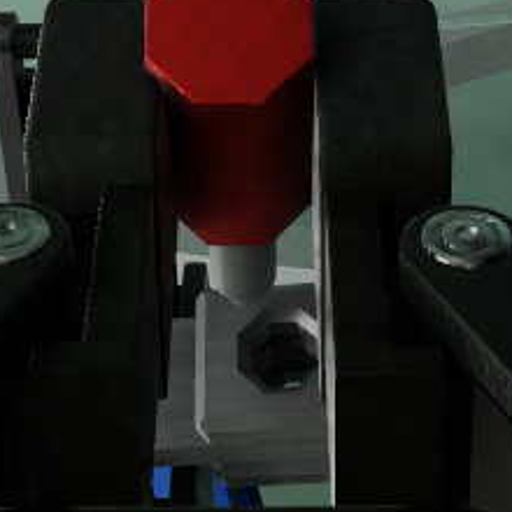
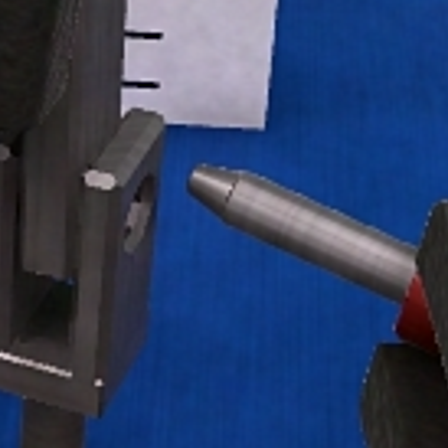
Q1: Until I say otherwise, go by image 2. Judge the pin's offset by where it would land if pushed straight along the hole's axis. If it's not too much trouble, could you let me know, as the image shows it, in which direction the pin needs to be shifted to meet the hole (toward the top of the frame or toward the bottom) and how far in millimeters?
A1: Toward the bottom of the frame, 4.1 mm

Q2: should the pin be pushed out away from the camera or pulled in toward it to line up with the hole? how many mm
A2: pulled in toward the camera, 1.4 mm

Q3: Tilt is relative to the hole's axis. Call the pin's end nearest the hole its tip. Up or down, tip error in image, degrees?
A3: Up 9°
